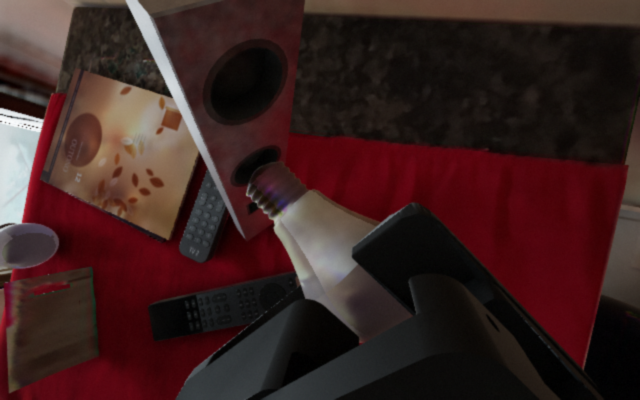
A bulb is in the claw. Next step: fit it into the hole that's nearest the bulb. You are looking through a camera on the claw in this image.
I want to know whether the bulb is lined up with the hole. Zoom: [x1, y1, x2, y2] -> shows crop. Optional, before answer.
[190, 110, 460, 380]
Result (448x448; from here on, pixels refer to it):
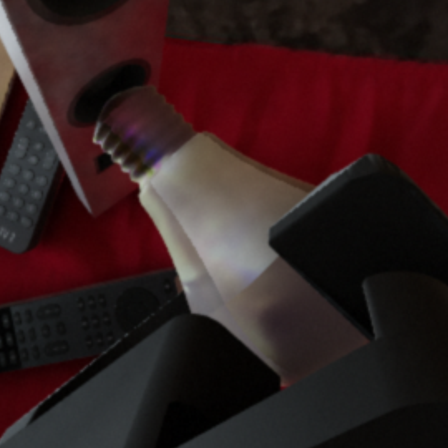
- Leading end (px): (112, 101)
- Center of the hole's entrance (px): (111, 94)
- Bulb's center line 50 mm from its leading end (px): (220, 212)
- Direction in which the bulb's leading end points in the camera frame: [-0.70, -0.72, 0.03]
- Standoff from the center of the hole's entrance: 4.3 mm
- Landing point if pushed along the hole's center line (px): (104, 91)
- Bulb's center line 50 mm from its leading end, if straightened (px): (210, 223)

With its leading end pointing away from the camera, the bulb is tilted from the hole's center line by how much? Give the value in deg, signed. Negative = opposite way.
-7.2

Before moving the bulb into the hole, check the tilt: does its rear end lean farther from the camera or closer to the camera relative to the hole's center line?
Farther

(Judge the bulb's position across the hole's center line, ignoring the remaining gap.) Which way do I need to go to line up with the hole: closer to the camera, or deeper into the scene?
Deeper into the scene.

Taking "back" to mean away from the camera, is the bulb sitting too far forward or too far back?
too far forward

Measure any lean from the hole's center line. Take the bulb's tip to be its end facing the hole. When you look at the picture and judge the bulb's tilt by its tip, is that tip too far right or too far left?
The tip is too far left.

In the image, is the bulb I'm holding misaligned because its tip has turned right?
No
